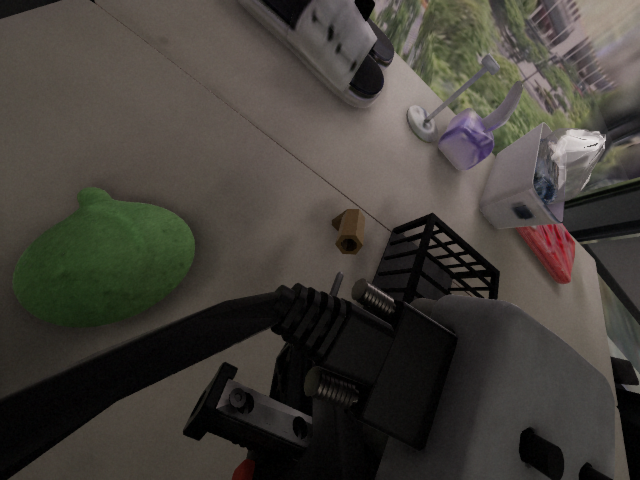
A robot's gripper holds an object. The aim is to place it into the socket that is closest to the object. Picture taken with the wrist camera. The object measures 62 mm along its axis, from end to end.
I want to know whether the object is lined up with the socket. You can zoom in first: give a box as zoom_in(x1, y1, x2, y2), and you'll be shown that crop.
zoom_in(280, 220, 380, 320)
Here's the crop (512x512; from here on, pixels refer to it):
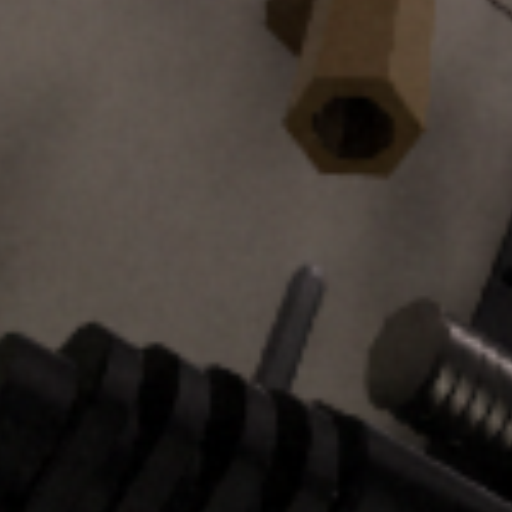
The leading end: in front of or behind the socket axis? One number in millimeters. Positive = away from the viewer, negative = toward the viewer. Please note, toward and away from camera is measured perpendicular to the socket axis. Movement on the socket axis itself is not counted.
4
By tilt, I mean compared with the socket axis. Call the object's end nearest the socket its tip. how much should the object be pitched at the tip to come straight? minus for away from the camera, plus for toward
-13°
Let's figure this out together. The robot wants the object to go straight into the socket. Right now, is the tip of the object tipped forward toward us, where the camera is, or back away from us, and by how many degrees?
Forward toward us, 13 degrees.
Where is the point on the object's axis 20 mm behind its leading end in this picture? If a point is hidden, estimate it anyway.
(274, 374)
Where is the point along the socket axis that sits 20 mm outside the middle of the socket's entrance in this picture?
(340, 197)
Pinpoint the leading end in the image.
(312, 269)
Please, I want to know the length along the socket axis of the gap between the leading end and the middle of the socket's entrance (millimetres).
35 mm
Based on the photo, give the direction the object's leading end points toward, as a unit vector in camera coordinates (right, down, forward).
[0.36, -0.71, 0.60]
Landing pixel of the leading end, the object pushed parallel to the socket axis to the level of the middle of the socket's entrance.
(336, 141)
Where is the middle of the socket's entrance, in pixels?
(352, 128)
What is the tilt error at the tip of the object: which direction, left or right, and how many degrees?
Right, 8°
